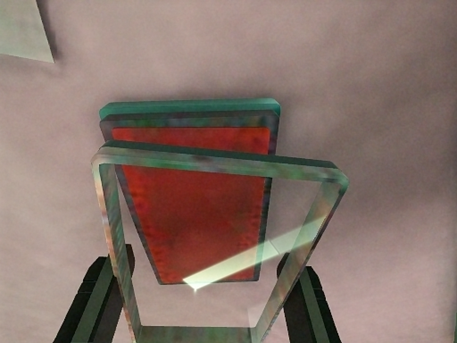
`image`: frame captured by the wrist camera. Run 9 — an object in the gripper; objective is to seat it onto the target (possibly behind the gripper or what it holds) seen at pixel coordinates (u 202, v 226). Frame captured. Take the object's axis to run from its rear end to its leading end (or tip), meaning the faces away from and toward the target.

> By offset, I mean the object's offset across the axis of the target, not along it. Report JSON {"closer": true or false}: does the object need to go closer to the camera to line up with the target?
{"closer": true}
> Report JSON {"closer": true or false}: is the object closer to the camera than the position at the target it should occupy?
{"closer": false}
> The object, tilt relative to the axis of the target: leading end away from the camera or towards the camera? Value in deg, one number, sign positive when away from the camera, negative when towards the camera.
2
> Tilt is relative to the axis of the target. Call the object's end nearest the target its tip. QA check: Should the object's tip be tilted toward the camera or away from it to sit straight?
The tip should be tilted 2° toward the camera.
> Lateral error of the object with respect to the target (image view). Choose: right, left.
Right
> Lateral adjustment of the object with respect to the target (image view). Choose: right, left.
Left
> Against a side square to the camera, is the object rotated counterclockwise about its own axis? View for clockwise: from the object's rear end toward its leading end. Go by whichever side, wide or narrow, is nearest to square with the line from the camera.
No
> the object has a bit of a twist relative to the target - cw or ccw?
cw
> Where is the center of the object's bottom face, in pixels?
(208, 269)
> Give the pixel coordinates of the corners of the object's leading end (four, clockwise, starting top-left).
(98, 137), (338, 161), (258, 328), (136, 328)
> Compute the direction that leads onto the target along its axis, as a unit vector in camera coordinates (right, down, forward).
[-0.05, -0.57, 0.82]
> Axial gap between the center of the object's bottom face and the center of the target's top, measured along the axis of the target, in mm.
21 mm
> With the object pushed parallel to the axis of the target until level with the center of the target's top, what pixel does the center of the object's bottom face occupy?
(209, 233)
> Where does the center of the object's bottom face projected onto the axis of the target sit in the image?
(199, 262)
